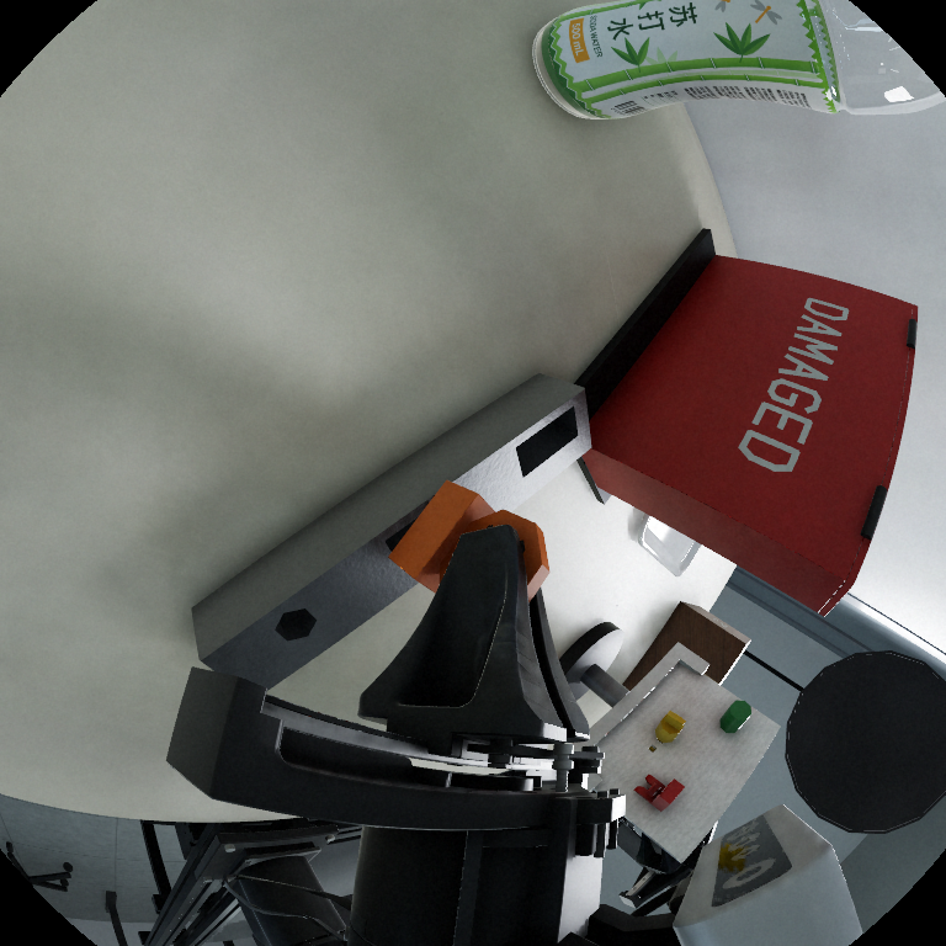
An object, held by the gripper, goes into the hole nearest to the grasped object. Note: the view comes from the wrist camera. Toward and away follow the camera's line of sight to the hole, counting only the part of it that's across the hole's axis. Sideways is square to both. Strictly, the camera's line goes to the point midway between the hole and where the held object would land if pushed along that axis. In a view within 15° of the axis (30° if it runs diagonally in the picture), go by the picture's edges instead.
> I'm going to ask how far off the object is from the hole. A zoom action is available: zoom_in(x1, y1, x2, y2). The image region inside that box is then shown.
zoom_in(300, 440, 580, 720)
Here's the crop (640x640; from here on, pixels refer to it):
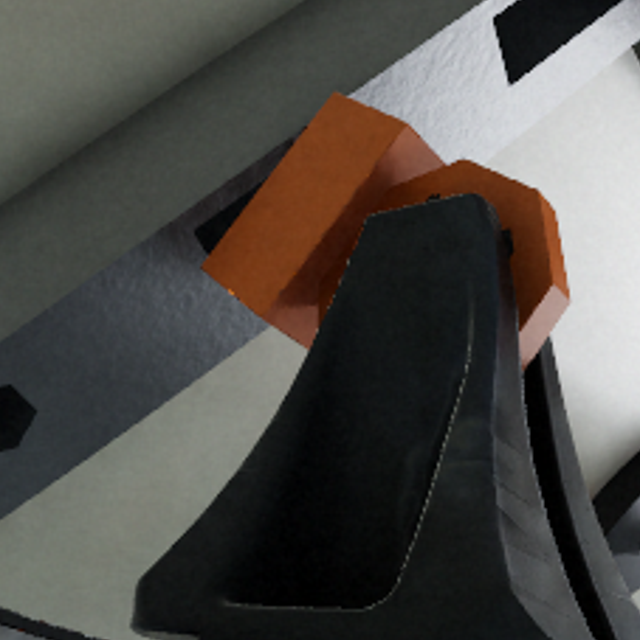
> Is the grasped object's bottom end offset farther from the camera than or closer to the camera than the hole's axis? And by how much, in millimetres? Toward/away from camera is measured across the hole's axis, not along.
closer, 4.8 mm
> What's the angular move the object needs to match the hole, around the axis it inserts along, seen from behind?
16 degrees clockwise
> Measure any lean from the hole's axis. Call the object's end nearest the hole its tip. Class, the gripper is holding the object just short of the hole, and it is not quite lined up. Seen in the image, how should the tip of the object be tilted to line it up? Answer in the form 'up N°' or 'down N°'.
up 8°
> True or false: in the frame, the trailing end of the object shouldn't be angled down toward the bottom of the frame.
False
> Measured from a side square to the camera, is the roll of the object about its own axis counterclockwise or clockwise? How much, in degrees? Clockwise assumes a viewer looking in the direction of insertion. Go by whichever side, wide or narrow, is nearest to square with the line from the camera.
clockwise, 7°
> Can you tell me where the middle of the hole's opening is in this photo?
(300, 200)
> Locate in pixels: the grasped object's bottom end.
(296, 203)
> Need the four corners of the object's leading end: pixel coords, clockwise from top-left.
(333, 90), (386, 143), (261, 311), (198, 267)
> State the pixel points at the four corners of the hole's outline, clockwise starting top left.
(192, 231), (370, 104), (396, 172), (232, 293)
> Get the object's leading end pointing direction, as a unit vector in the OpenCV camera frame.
[-0.62, -0.23, 0.75]
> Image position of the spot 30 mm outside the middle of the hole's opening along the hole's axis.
(392, 285)
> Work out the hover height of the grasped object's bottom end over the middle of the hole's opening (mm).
4.6 mm
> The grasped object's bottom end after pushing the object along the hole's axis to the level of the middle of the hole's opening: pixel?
(283, 191)
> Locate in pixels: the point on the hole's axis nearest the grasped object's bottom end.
(312, 212)
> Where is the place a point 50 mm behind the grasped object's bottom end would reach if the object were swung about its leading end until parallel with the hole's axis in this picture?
(470, 362)
